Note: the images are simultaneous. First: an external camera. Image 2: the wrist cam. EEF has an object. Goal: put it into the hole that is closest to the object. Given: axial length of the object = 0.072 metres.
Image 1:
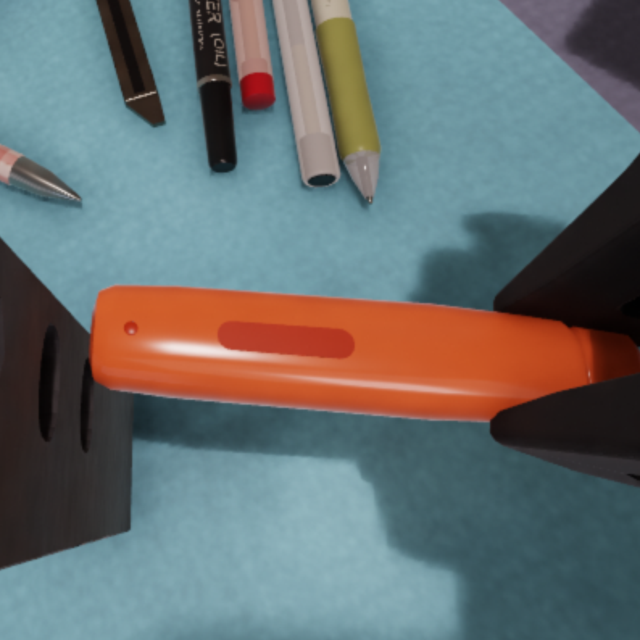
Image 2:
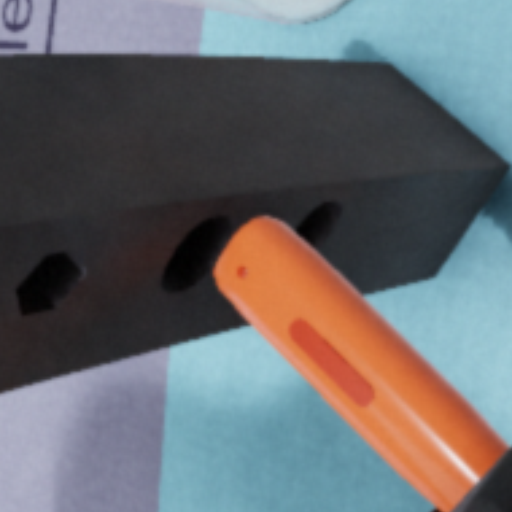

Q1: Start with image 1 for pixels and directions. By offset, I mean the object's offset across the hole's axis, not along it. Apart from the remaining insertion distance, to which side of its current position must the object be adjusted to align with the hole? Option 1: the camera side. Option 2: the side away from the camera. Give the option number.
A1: 1
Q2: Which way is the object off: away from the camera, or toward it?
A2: away
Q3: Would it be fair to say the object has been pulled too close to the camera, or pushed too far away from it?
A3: pushed
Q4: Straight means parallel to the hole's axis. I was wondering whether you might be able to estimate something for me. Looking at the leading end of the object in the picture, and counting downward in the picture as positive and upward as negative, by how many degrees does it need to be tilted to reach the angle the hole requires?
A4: +3°
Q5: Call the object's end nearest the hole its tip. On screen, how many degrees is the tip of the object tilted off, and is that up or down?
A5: 3°, up
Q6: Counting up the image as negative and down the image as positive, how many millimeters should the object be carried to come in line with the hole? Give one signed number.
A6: +7.0 mm
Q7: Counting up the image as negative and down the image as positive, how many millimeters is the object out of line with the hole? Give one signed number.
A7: -7.0 mm
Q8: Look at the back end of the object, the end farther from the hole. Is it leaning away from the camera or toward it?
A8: Away
